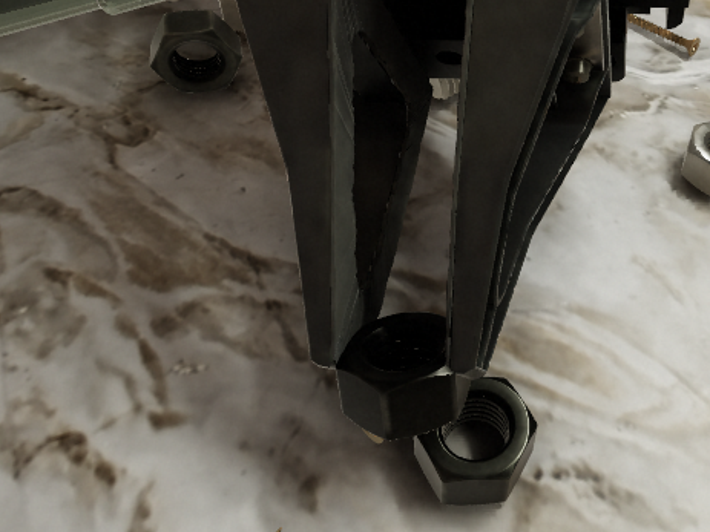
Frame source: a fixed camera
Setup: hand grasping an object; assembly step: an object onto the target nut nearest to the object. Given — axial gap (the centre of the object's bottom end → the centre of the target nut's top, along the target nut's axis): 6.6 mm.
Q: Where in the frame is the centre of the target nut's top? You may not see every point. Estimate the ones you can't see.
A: (476, 424)
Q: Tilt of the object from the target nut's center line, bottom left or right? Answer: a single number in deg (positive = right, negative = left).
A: +4
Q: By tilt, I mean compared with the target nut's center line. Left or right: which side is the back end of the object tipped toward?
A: Left
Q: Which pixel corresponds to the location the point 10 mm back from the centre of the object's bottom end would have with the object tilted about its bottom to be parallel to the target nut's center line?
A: (408, 368)
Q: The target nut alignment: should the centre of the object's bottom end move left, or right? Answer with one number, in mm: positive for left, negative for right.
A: -12.3
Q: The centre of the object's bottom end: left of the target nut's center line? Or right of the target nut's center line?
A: Left
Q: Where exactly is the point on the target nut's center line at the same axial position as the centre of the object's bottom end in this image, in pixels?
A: (478, 406)
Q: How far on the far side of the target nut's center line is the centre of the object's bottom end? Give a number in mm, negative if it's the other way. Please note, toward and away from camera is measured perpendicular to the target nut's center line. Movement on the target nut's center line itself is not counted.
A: +2.5
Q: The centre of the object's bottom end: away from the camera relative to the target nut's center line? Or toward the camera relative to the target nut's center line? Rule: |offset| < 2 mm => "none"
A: Away
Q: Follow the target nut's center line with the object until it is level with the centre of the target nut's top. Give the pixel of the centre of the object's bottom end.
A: (411, 415)
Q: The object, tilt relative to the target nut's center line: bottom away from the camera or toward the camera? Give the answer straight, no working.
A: Toward
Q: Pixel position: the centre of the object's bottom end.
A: (410, 397)
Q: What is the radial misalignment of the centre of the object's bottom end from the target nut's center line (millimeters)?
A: 12.5
